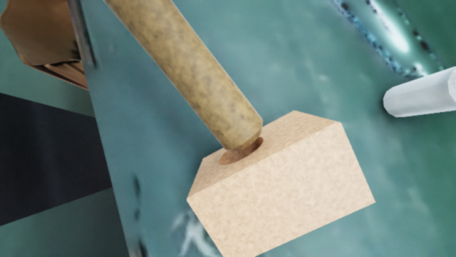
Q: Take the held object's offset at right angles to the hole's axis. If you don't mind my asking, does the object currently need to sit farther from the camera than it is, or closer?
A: farther
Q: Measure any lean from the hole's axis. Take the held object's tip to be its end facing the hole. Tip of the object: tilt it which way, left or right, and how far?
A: 10° to the left
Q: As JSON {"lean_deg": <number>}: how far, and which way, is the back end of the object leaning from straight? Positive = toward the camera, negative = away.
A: {"lean_deg": 5}
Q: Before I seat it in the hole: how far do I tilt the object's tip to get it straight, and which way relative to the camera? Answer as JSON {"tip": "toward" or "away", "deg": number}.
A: {"tip": "toward", "deg": 5}
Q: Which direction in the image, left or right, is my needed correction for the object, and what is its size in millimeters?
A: Left, 4.8 mm
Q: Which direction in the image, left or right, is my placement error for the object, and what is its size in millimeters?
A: Right, 4.8 mm
